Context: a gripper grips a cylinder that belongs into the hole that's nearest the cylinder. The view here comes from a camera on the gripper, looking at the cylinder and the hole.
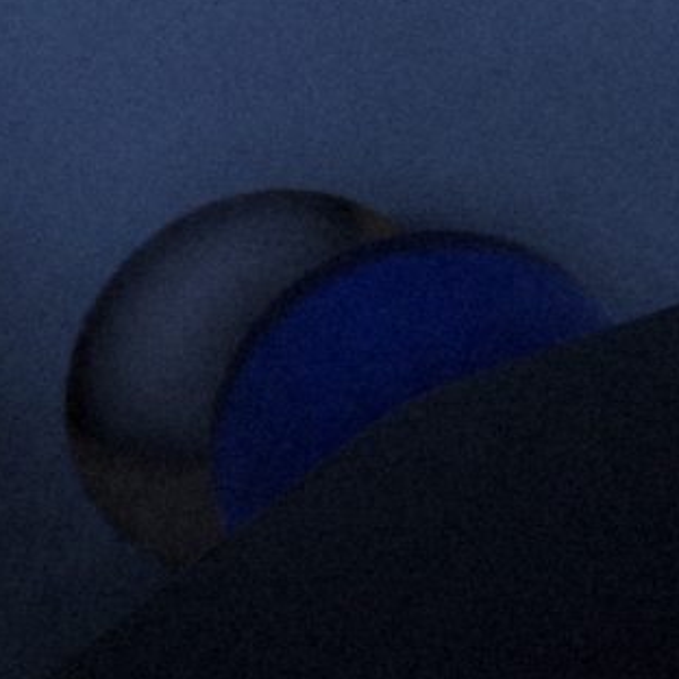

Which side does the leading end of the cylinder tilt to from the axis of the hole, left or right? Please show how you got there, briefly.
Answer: Leading end at (423, 429)
10 mm back along its center line: (487, 562)
If it were straight, that would be at (524, 538)
The difference has a component of 35.9 px left
At about 28.79 px/mm, that's 35.9 / 28.79 = 1.2 mm
Its back end leans asin(1.2 / 10) = 7° that way, so its leading end points right
Answer: right

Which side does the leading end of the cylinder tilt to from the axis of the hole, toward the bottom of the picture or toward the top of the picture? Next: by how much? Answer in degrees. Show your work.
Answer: Leading end at (423, 429)
10 mm back along its center line: (487, 562)
If it were straight, that would be at (524, 538)
The difference has a component of 20.3 px toward the bottom of the picture
At about 28.33 px/mm, that's 20.3 / 28.33 = 0.7 mm
Its back end leans asin(0.7 / 10) = 4° that way, so its leading end points toward the top of the picture
Answer: up, 4°

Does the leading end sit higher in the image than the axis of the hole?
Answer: yes
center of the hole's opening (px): (272, 391)
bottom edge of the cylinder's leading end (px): (418, 621)
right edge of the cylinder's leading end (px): (632, 417)
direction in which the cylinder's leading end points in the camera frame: [-0.17, -0.30, 0.94]
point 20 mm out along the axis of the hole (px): (439, 605)
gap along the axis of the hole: 8.7 mm
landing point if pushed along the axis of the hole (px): (352, 354)
